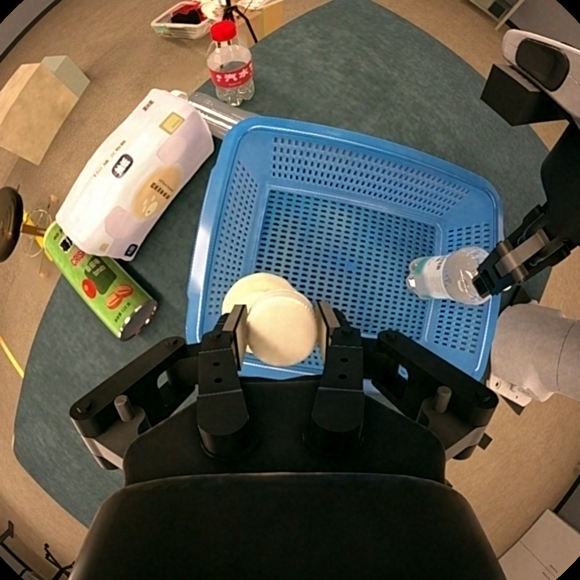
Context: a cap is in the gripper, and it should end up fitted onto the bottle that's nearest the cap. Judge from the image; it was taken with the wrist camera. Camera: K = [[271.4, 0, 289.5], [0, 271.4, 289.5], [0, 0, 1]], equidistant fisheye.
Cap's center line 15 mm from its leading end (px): (281, 330)
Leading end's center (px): (281, 321)
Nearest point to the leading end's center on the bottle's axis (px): (257, 324)
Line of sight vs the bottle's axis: 8 deg
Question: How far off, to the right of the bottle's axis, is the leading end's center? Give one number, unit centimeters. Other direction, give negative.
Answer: 1.4
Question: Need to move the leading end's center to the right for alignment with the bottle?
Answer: No
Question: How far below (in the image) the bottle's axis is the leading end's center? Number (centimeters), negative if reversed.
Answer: -0.1
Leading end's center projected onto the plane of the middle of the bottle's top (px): (281, 317)
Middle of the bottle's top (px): (260, 319)
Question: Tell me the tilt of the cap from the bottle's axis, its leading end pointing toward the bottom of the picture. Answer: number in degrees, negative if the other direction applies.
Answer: -11
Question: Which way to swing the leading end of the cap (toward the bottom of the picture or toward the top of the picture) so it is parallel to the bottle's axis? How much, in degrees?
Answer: 11 deg down
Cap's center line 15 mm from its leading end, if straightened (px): (282, 325)
